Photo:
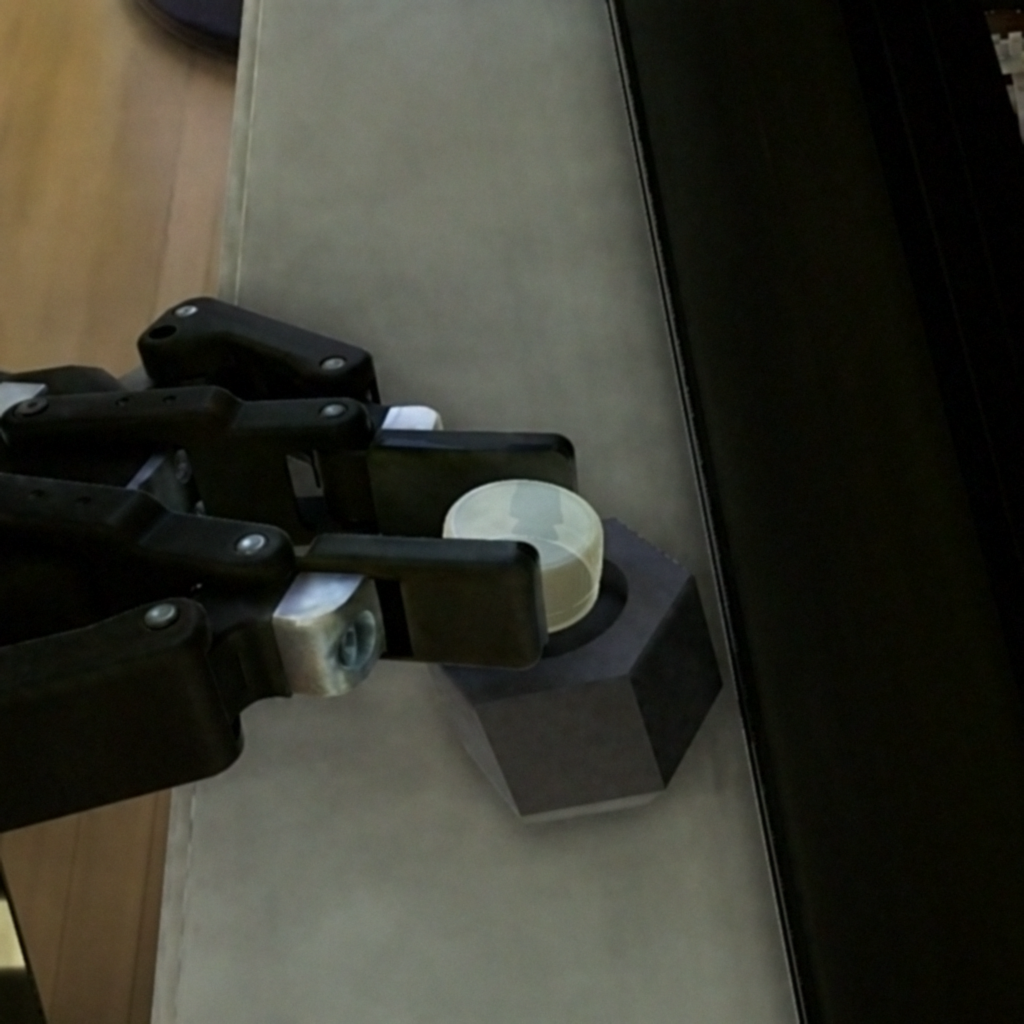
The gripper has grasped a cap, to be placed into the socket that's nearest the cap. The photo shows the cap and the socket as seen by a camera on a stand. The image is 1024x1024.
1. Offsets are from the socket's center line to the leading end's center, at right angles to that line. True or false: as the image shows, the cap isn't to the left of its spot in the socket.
False
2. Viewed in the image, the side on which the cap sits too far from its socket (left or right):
Left
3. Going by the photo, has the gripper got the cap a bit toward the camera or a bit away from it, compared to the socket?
A bit toward the camera, 2.1 mm.
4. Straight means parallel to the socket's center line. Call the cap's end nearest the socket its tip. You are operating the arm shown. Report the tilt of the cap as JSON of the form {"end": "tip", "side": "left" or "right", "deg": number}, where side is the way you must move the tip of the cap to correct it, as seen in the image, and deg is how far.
{"end": "tip", "side": "right", "deg": 18}
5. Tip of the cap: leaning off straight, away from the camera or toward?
Away
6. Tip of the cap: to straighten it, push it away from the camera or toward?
Toward
